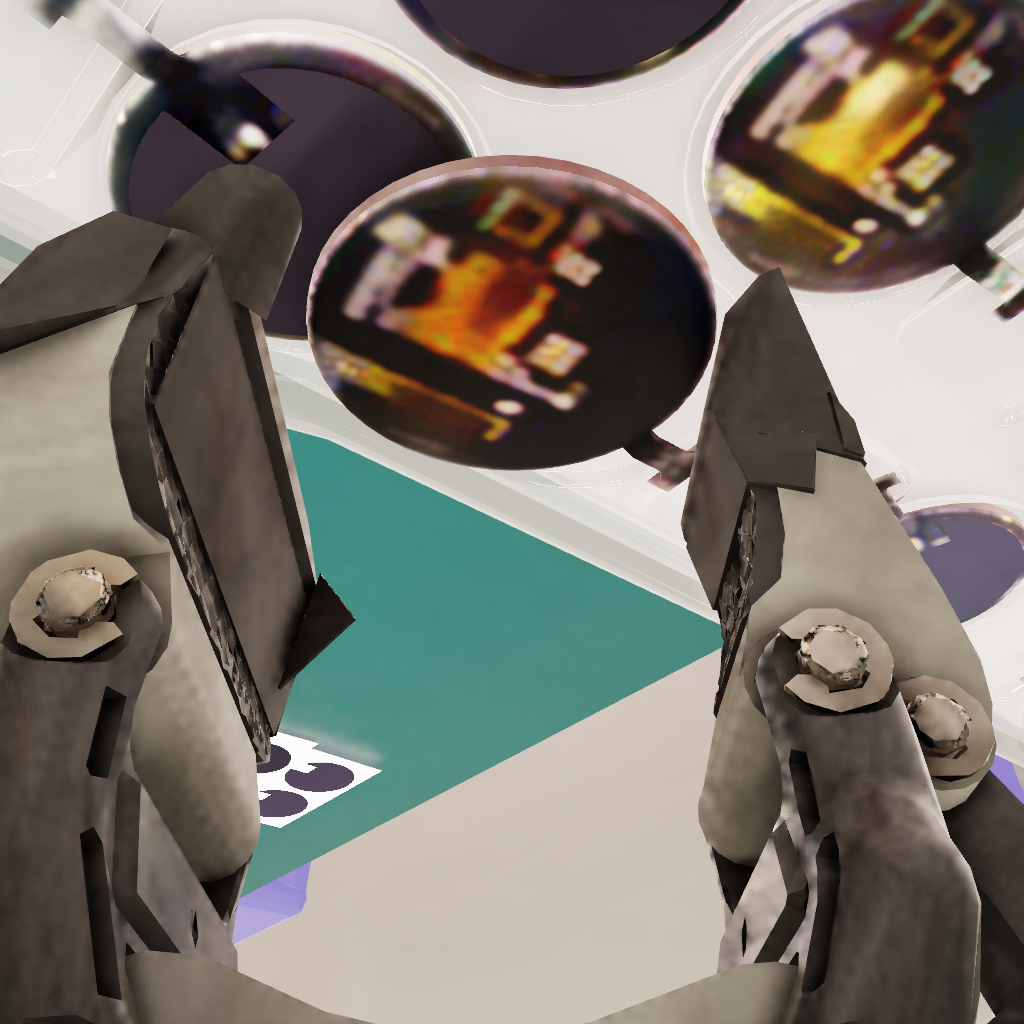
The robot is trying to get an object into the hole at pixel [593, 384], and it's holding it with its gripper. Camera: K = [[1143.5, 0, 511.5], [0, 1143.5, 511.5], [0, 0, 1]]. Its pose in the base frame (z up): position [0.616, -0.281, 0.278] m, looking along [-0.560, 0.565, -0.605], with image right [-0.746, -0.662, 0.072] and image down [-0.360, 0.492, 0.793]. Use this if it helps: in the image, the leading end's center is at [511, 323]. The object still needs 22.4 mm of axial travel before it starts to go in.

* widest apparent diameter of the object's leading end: 407 px
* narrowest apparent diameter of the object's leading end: 301 px
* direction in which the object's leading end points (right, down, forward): [0.01, -0.80, 0.61]
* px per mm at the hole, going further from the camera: 4.6
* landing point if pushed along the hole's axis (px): [499, 199]
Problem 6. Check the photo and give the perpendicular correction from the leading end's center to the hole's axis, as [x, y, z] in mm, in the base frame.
[-33.3, 16.5, 0.0]
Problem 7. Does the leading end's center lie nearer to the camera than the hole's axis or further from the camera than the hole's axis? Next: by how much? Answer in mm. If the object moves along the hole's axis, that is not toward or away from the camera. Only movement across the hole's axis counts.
nearer, 36 mm
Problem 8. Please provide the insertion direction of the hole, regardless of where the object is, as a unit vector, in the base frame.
[0.00, 0.00, -1.00]
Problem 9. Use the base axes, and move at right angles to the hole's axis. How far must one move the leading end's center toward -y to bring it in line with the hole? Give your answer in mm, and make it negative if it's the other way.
-16
